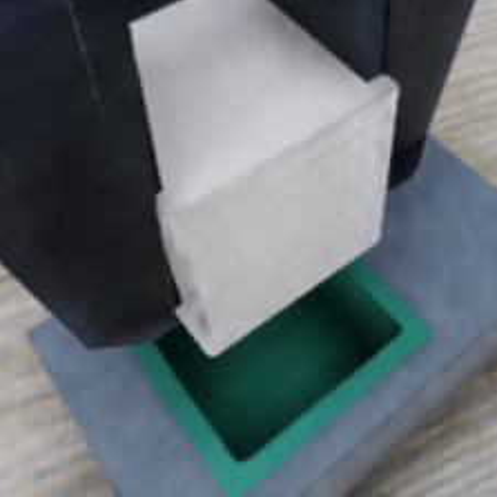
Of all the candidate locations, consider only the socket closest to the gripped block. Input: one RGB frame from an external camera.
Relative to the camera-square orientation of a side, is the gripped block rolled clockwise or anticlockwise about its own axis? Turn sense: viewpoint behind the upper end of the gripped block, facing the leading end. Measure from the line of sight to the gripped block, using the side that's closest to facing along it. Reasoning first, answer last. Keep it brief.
Across its leading end, its midline runs from (150, 283) to (317, 179)
Square to the camera, that would run from (136, 241) to (339, 215)
So it's rolled about 30° anticlockwise
Answer: anticlockwise
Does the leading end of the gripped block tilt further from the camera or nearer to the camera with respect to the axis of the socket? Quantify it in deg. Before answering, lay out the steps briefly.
If it were straight, the gripped block would be seen about 33° from end-on
It's seen about 36° from end-on
Its upper end leans 36 - 33 = 3° further from the camera, so its leading end points nearer to the camera
Answer: nearer, 3°
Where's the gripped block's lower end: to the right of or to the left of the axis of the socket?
left
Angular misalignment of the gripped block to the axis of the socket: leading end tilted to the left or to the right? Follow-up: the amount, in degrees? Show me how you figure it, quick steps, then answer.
Leading end at (239, 228)
20 mm back along its center line: (228, 133)
If it were straight, that would be at (227, 141)
The difference has a component of 1.3 px to the right
At about 8.05 px/mm, that's 1.3 / 8.05 = 0.2 mm
Its upper end leans asin(0.2 / 20) = 1° that way, so its leading end points to the left
Answer: left, 1°
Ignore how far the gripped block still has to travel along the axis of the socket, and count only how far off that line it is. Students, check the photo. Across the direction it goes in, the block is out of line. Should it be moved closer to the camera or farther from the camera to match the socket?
Closer
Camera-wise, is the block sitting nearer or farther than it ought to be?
farther
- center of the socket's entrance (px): (264, 318)
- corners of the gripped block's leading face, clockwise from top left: (101, 217), (262, 127), (382, 240), (208, 363)
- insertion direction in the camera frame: [0.02, 0.64, 0.77]
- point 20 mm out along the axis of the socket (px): (257, 252)
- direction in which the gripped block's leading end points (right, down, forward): [0.02, 0.69, 0.73]
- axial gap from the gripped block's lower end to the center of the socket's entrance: 14.8 mm
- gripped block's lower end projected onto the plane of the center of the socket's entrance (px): (245, 277)
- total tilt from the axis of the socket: 4°
